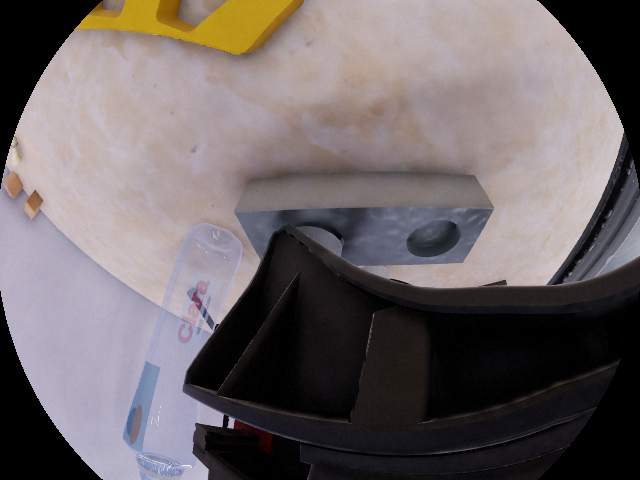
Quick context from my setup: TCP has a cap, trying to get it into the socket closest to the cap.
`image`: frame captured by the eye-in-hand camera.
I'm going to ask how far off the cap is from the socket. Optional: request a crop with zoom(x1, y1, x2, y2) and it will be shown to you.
zoom(260, 180, 370, 290)
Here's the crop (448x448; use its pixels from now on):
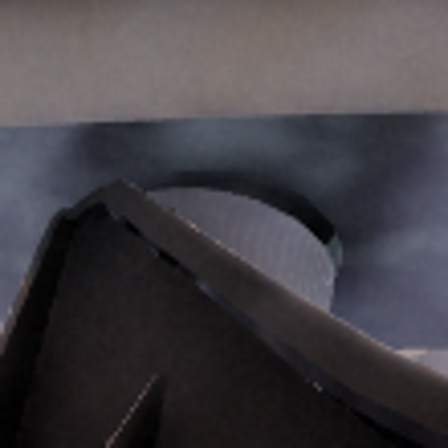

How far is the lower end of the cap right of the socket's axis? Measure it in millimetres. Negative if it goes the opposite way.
-0.3

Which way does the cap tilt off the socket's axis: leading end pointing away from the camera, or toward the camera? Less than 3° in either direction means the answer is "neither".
toward
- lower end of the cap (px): (215, 264)
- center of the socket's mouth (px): (219, 252)
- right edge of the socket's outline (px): (338, 268)
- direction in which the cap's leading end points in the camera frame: [0.17, -0.81, 0.57]
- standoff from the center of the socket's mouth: 1.8 mm
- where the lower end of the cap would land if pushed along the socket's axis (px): (217, 253)
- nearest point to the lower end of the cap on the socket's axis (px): (218, 263)
